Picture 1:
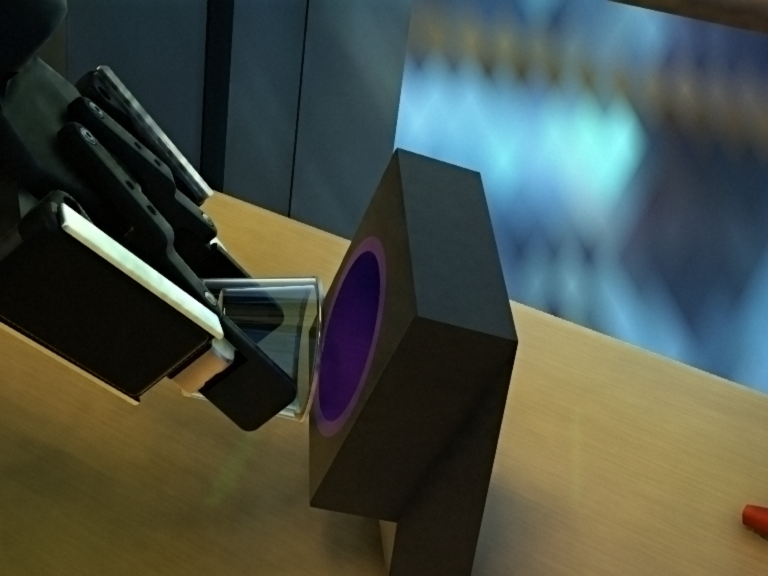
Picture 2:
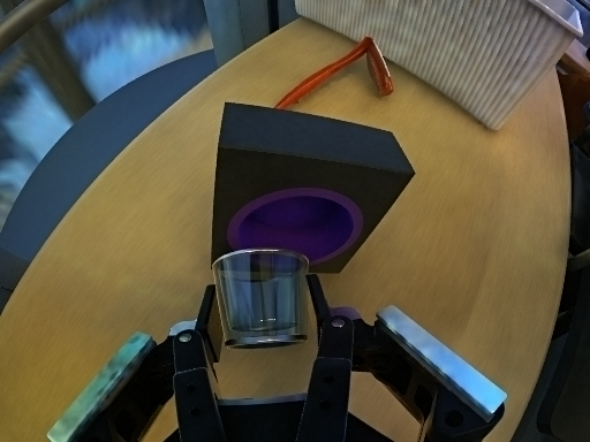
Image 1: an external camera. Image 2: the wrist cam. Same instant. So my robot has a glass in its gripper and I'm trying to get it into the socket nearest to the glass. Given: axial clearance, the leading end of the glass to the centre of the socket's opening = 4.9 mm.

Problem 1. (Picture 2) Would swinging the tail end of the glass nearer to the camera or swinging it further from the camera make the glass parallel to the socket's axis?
nearer

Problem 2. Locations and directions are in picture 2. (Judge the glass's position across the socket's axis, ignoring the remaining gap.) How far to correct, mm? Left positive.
-18.8 mm

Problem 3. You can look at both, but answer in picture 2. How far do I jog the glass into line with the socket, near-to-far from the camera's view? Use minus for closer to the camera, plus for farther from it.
-18.1 mm
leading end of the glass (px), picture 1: (309, 348)
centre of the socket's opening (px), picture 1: (347, 335)
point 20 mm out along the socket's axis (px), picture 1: (286, 320)
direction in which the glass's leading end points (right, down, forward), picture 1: [0.97, 0.11, 0.23]
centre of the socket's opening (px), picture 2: (296, 235)
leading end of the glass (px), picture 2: (260, 266)
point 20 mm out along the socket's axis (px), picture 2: (301, 273)
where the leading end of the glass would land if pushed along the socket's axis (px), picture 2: (260, 258)
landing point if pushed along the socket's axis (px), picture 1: (323, 351)
